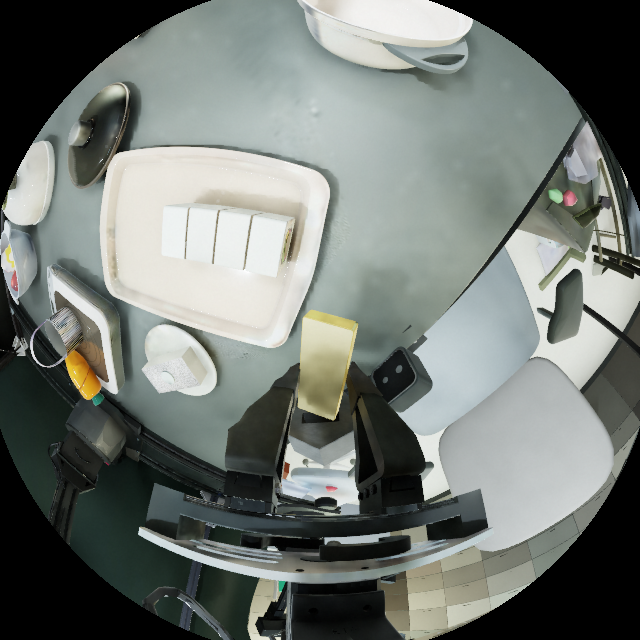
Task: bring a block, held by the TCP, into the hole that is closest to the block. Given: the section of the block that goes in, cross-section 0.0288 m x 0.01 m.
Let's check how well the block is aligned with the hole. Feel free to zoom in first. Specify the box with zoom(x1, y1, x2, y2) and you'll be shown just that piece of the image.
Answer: zoom(180, 300, 370, 490)
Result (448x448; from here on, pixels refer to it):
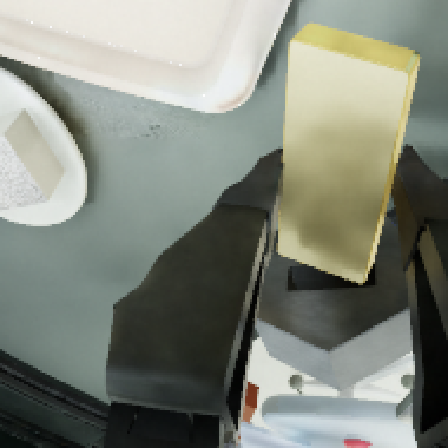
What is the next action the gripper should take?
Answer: Tilt the block's tail end 14° left and 5° away from the camera, pivoting on its leading end. Roll it 19° counterclockwise, as seen from its tail end. Move the block 2.6 mm away from the camera. Then push it straight in.
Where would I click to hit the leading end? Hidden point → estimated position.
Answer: (325, 258)
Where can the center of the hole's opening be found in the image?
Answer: (331, 276)
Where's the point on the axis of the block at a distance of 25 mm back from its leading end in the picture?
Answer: (333, 205)
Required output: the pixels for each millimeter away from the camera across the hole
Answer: 2.3
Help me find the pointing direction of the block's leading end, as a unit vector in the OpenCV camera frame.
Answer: [-0.09, 0.86, 0.50]
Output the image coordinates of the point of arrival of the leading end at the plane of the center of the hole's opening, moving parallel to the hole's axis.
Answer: (331, 282)
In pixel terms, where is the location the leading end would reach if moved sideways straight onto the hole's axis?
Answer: (324, 252)
